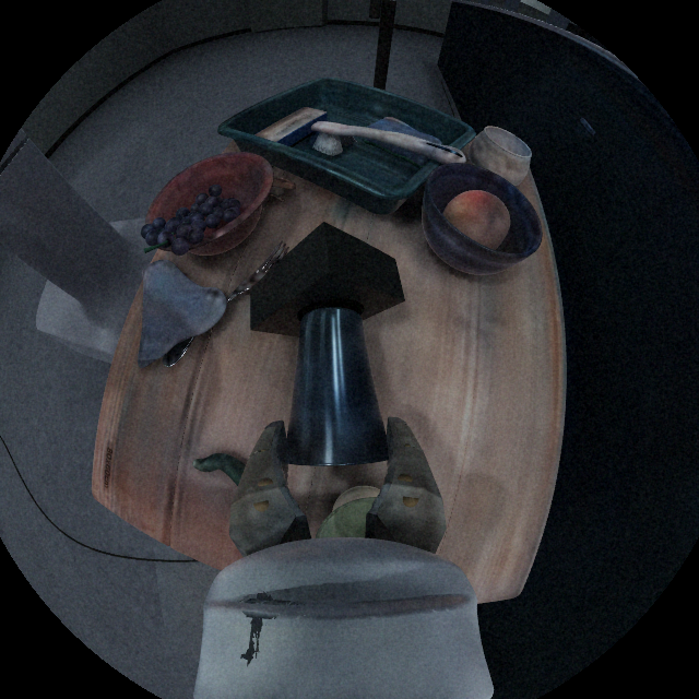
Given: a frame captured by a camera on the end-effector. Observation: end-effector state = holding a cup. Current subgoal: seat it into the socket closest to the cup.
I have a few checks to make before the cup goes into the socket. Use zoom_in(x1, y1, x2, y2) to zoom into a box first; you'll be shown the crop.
zoom_in(190, 240, 480, 530)
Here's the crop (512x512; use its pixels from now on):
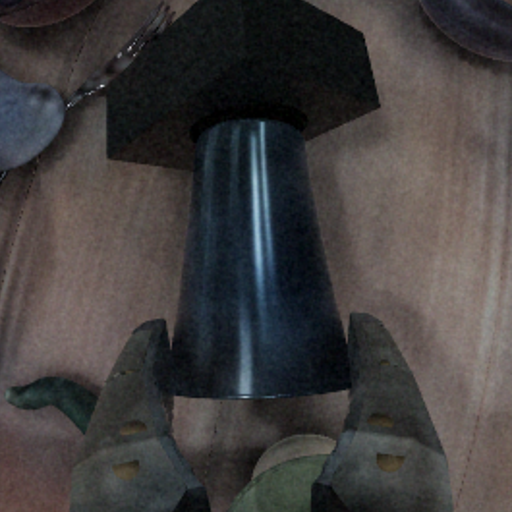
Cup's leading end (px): (250, 140)
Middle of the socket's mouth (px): (248, 129)
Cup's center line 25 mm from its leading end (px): (251, 193)
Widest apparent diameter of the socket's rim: 120 px
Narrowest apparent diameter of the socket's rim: 46 px
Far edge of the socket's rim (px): (251, 150)
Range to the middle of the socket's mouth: 21.7 cm
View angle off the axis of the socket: 67°
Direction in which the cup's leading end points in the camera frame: [-0.05, -0.95, 0.32]
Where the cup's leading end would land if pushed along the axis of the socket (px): (249, 129)
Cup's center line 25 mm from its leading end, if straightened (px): (257, 194)

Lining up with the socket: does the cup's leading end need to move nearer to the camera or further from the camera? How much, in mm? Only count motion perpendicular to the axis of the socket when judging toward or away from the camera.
Can't tell exactly from this view: probably between 5.0 mm nearer and 5.0 mm further. I'd look again from closer, or from another side.

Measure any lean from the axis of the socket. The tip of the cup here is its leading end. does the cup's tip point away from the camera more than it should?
yes

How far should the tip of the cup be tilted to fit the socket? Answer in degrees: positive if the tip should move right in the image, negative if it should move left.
-5°

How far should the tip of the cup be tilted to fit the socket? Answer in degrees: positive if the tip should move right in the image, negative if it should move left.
-5°
